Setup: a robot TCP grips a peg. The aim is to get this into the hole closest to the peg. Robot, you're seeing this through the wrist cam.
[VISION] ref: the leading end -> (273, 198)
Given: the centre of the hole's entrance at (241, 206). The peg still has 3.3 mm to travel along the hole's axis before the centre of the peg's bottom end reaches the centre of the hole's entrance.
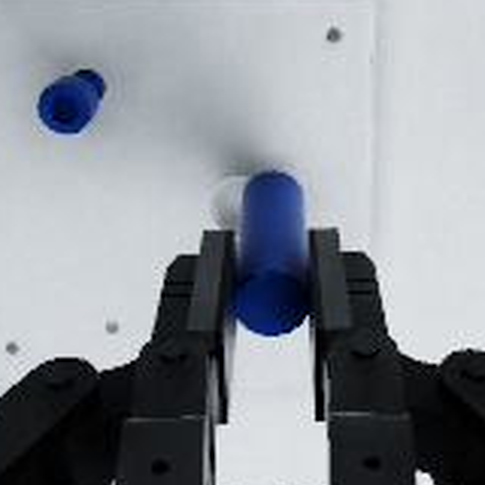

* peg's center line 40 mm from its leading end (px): (271, 282)
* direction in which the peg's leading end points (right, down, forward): [-0.02, -0.41, 0.91]
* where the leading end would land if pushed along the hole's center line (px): (274, 193)
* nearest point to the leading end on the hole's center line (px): (240, 212)
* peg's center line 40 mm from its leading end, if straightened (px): (257, 273)
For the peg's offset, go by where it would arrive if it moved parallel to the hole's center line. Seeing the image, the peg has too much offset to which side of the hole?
The right
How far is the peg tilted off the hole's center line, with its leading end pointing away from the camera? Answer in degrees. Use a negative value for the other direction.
-2
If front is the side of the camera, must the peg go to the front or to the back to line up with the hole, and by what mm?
To the back, 5.9 mm.
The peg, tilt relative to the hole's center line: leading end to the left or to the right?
left
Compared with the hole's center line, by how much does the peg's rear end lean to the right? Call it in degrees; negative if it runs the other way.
5
